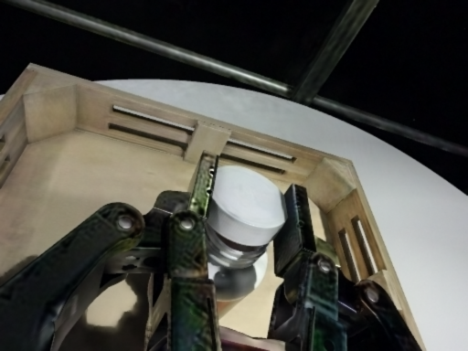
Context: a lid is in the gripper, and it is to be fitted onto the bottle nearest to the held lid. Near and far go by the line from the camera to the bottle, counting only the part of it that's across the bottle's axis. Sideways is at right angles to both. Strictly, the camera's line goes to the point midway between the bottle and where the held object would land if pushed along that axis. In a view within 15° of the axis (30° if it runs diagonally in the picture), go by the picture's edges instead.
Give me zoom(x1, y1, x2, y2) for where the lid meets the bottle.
zoom(150, 100, 330, 280)
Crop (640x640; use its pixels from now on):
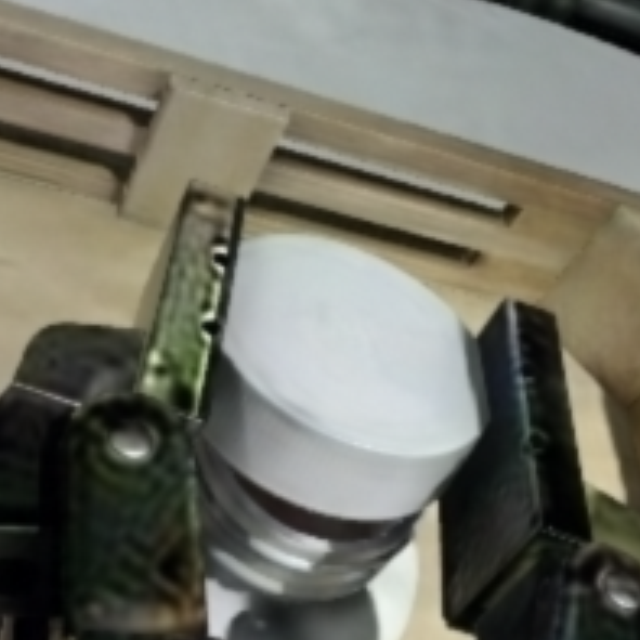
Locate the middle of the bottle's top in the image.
[322, 435]
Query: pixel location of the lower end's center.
[317, 398]
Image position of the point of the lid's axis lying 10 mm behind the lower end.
[348, 342]
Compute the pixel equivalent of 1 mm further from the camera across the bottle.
5.5
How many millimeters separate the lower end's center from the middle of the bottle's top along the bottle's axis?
11.1 mm
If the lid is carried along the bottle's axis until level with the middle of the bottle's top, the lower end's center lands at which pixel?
[285, 442]
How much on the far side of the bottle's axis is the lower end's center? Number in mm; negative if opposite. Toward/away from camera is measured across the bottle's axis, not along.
-4.8
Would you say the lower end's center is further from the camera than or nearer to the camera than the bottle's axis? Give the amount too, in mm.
4.8 mm nearer
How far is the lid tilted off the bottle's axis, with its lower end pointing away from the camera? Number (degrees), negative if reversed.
-10
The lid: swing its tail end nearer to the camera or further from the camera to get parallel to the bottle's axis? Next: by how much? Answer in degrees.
10° nearer
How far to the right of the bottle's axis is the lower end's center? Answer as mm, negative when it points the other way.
-3.6
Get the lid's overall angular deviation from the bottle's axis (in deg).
12
